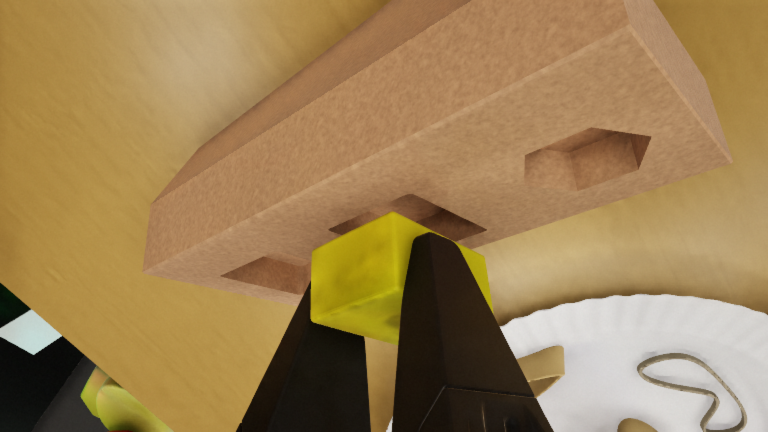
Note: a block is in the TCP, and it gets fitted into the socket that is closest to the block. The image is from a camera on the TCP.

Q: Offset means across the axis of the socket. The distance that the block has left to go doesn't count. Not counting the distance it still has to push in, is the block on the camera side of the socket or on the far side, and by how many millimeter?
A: On the camera side, 15.4 mm.
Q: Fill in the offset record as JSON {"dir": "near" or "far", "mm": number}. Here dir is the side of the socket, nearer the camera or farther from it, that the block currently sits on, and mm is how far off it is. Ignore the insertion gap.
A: {"dir": "near", "mm": 15.4}
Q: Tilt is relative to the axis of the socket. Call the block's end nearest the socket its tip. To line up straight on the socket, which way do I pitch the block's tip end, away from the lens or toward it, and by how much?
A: Toward the lens, 4°
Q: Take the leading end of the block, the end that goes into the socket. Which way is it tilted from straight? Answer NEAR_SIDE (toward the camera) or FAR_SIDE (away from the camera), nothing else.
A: FAR_SIDE
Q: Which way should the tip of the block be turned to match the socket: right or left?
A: Left
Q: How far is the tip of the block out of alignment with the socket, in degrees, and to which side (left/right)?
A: 3 degrees, right
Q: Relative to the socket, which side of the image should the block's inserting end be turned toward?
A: Left
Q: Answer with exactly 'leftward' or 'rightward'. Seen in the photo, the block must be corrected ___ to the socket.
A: rightward
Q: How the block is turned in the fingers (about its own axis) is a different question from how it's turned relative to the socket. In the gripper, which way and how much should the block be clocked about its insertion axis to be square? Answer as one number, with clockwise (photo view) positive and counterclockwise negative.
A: 3°
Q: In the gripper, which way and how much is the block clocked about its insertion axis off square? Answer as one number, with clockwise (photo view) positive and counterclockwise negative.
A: -3°
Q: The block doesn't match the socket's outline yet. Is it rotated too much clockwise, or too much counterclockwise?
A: It's rotated too much counterclockwise.
